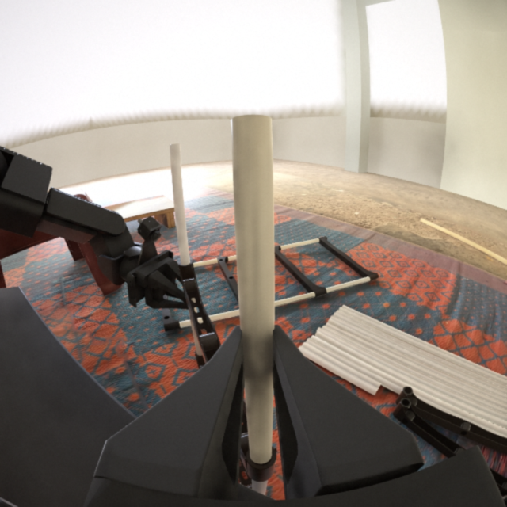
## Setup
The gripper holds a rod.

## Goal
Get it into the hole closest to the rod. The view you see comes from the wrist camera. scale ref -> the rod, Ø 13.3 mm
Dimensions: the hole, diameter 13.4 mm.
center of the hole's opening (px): [261, 456]
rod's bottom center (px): [260, 455]
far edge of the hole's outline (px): [261, 447]
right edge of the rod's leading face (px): [271, 455]
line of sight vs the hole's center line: 20°
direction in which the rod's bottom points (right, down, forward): [0.03, 0.96, 0.28]
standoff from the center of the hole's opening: 1.7 mm
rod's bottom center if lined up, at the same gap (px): [261, 455]
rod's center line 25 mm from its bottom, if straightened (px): [261, 440]
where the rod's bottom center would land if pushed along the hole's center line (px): [260, 456]
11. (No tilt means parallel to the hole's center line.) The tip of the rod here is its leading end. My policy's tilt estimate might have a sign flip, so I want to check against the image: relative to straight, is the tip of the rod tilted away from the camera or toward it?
The tip is tilted toward the camera.
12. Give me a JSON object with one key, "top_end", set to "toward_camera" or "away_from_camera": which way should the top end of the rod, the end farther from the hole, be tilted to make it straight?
{"top_end": "toward_camera"}
